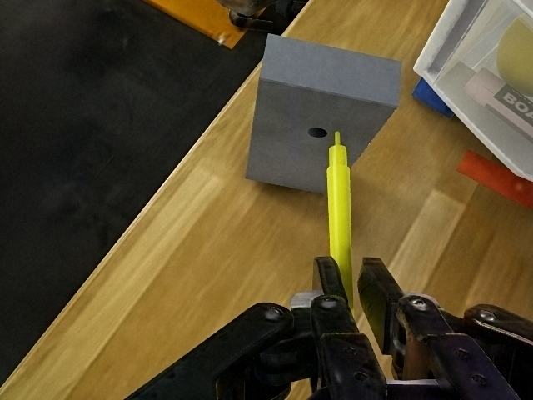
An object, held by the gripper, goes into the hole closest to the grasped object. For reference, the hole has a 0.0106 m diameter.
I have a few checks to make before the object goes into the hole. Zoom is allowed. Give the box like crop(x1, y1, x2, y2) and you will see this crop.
crop(260, 70, 400, 210)
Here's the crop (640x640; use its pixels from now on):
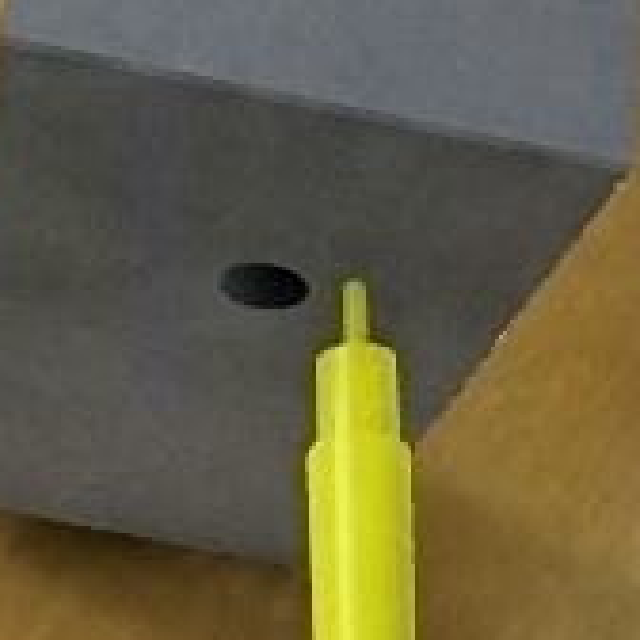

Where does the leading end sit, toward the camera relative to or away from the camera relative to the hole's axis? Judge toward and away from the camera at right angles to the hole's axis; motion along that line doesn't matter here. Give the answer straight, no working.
toward
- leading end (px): (353, 281)
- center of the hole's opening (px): (263, 286)
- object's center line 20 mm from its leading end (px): (359, 449)
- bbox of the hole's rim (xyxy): [218, 263, 308, 309]
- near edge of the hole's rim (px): (265, 263)
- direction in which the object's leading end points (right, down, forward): [0.03, -0.94, 0.34]
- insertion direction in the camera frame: [0.16, -0.93, 0.33]
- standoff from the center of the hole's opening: 7 mm
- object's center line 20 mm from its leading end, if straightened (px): (333, 448)
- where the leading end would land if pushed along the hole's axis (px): (360, 226)
